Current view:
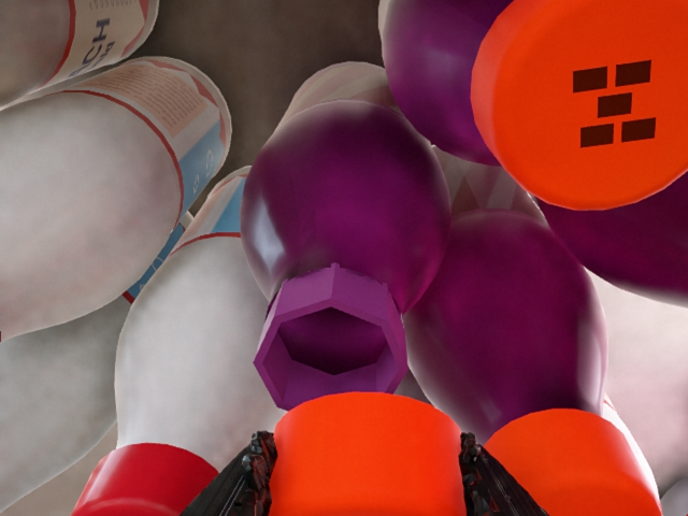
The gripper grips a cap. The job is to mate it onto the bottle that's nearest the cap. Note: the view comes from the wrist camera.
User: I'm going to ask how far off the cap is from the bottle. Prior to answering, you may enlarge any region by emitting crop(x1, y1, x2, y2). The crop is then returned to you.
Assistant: crop(150, 126, 540, 516)
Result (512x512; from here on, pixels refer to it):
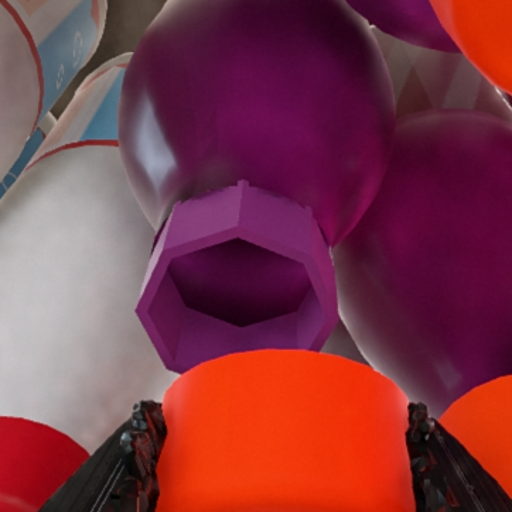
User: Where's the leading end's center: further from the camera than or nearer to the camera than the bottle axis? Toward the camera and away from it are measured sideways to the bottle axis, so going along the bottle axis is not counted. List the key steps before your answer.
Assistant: Leading end at (285, 419), bottle at (236, 314)
Gap along the axis ≈ 6.2 mm
Pushed straight on, it lands at (285, 384)
Its miss has a component of 67.4 px further from the camera
Scale that way ≈ 6.41 px/mm
Offset = 67.4 / 6.41 = 10.5 mm
Answer: Further
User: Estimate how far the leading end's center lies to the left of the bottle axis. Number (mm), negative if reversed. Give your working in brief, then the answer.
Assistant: Leading end at (285, 419), bottle at (236, 314)
Gap along the axis ≈ 6.2 mm
Pushed straight on, it lands at (285, 384)
Its miss has a component of 52.1 px to the right
Scale that way ≈ 8.02 px/mm
Offset = 52.1 / 8.02 = 6.5 mm
Answer: -6.5
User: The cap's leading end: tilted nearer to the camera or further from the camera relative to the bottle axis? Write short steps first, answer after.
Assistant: If it were straight, the cap would be seen about 43° from end-on
It's seen about 62° from end-on
Its back end leans 62 - 43 = 19° further from the camera, so its leading end points nearer to the camera
Answer: Nearer
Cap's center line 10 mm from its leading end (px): (284, 501)
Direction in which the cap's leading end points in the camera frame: [0.04, -0.70, 0.71]
